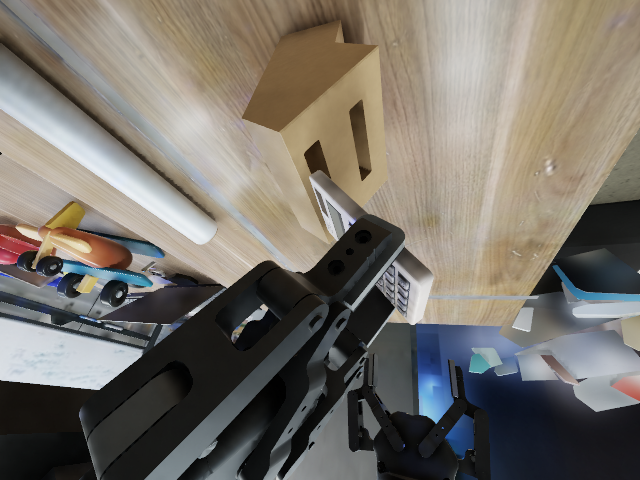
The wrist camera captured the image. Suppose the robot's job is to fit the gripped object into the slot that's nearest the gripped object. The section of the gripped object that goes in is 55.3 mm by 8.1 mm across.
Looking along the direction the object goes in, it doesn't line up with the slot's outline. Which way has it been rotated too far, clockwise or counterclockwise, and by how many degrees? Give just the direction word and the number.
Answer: clockwise 2
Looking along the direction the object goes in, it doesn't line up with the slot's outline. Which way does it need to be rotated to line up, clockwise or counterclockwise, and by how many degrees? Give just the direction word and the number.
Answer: counterclockwise 2
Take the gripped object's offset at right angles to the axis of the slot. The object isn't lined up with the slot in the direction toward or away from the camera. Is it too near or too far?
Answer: Too near
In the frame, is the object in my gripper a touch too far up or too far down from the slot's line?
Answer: down
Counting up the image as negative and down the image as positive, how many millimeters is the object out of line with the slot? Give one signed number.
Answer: +11.4 mm
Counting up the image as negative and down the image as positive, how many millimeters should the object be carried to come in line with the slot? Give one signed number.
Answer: -11.4 mm
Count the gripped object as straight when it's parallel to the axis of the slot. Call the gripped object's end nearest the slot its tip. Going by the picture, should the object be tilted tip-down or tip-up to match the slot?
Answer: tip-down
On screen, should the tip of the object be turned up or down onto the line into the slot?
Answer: down
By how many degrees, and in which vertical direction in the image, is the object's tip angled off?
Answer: 14° up
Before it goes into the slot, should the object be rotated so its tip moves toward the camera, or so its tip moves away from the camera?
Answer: It should be rotated so its tip moves toward the camera.
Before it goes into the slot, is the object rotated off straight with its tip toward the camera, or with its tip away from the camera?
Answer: It's rotated with its tip away from the camera.
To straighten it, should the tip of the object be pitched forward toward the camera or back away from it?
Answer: The tip should be pitched forward toward the camera.
